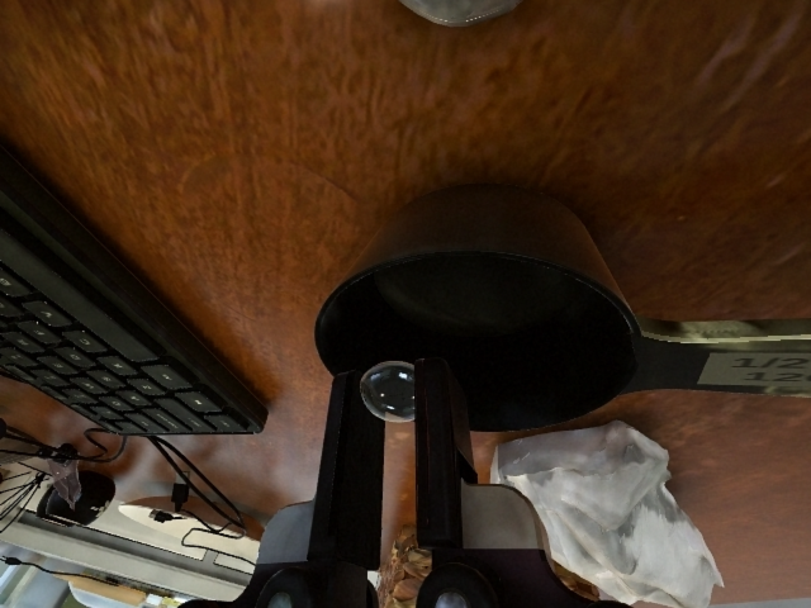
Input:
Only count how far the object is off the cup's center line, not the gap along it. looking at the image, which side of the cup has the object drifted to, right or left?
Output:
left

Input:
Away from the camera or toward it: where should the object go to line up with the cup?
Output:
Away from it

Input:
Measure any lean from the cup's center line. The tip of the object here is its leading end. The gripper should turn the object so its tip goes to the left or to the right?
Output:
So the tip goes to the right.

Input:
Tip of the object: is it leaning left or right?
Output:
Left.

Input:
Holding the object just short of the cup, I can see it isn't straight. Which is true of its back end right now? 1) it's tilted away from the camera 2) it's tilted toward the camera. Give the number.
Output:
2
